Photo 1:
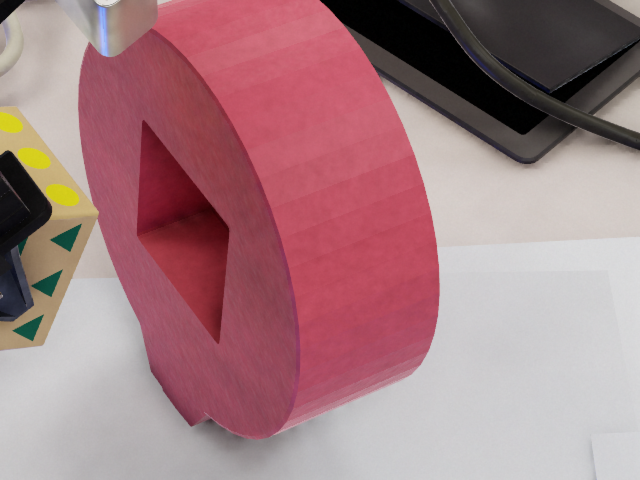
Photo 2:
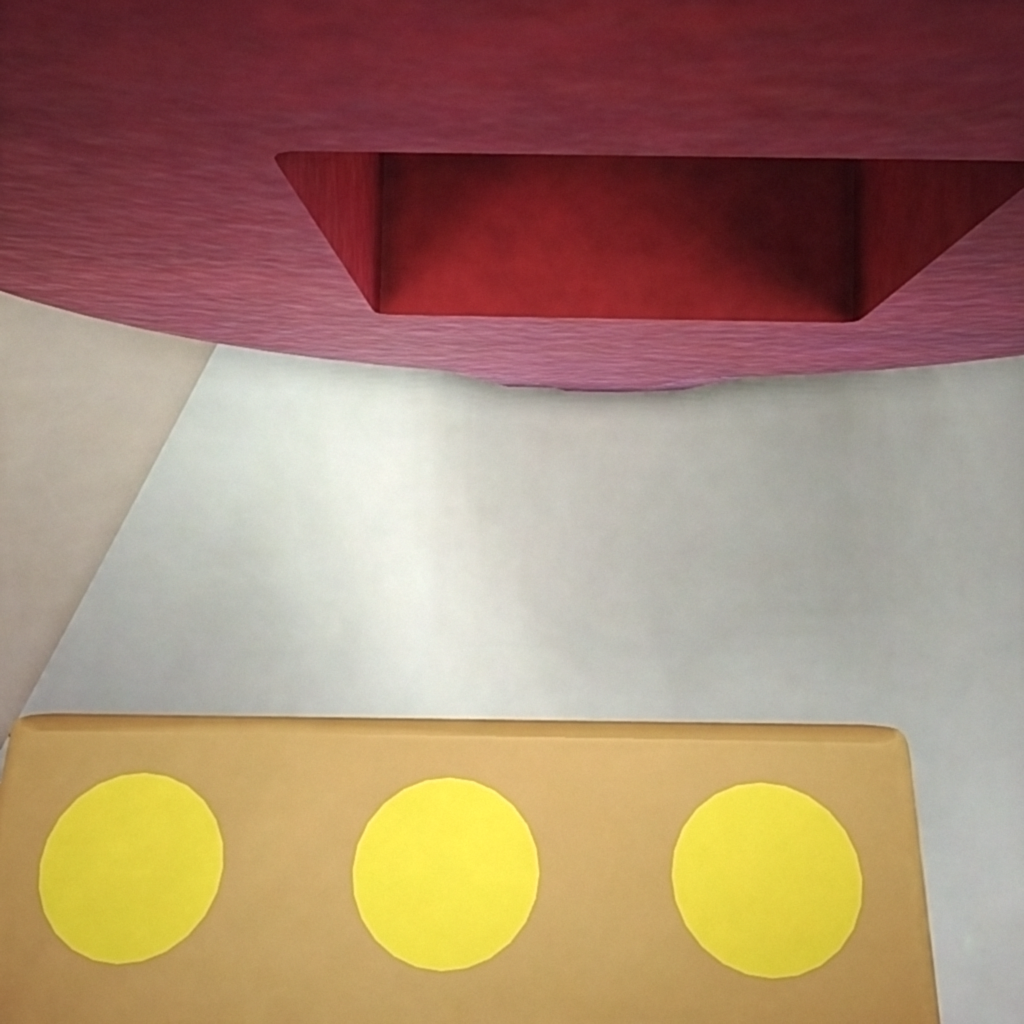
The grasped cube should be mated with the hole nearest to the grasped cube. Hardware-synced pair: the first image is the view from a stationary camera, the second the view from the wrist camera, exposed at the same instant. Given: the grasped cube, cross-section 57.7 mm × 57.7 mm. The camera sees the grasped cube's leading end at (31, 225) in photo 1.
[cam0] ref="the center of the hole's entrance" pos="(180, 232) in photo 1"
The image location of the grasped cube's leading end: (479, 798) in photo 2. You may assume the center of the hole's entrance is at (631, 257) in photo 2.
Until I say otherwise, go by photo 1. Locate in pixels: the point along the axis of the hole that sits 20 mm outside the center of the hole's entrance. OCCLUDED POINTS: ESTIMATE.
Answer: (129, 251)
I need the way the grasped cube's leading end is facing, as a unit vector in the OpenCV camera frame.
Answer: [0.75, -0.07, 0.66]
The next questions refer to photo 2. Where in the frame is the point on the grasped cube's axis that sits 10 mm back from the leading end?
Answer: (474, 923)
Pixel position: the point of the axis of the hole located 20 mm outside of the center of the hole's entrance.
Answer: (627, 459)
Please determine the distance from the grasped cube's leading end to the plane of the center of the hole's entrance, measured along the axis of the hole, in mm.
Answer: 50.5
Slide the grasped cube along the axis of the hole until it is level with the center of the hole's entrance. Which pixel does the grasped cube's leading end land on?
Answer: (493, 209)
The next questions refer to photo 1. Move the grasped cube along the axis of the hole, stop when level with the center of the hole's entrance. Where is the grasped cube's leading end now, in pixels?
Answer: (164, 177)
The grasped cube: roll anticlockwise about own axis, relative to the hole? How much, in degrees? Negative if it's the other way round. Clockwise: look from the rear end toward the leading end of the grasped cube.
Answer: 0.8
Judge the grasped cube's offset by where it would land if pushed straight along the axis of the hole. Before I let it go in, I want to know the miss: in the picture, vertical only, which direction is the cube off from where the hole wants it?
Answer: Up
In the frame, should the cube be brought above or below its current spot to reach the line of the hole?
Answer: Below
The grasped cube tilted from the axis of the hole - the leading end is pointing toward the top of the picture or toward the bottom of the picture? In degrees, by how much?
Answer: 12.8° down
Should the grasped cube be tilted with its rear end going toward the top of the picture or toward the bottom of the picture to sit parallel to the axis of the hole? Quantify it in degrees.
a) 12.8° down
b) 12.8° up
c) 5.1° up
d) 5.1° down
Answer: a
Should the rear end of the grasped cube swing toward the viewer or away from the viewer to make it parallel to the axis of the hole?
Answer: away
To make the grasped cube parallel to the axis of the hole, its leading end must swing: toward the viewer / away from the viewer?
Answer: toward
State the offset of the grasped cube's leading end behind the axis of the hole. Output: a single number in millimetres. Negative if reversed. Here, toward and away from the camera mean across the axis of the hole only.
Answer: -3.4
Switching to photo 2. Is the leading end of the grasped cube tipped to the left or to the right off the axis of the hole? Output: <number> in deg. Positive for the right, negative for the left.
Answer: -0.7
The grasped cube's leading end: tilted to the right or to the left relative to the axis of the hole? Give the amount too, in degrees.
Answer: 0.7° left
